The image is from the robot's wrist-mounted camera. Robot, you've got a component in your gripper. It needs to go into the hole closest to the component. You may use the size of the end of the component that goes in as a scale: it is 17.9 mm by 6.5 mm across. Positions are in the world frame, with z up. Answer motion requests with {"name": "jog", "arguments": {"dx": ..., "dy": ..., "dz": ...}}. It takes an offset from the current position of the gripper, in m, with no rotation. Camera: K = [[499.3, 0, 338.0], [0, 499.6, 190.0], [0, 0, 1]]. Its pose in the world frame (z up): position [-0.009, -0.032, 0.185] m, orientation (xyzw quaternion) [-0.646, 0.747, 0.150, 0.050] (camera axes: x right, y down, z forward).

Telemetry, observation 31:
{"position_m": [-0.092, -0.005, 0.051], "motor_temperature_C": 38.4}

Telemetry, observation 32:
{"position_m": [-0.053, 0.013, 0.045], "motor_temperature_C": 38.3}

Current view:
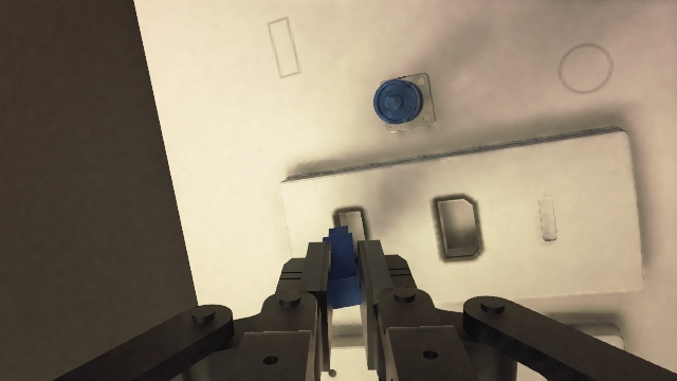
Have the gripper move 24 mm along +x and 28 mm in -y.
{"name": "jog", "arguments": {"dx": 0.024, "dy": -0.028, "dz": 0.000}}

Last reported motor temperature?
38.3 C

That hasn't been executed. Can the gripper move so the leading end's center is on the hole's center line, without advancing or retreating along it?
{"name": "jog", "arguments": {"dx": 0.000, "dy": 0.000, "dz": 0.000}}

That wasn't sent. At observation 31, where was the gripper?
[-0.092, -0.005, 0.051]
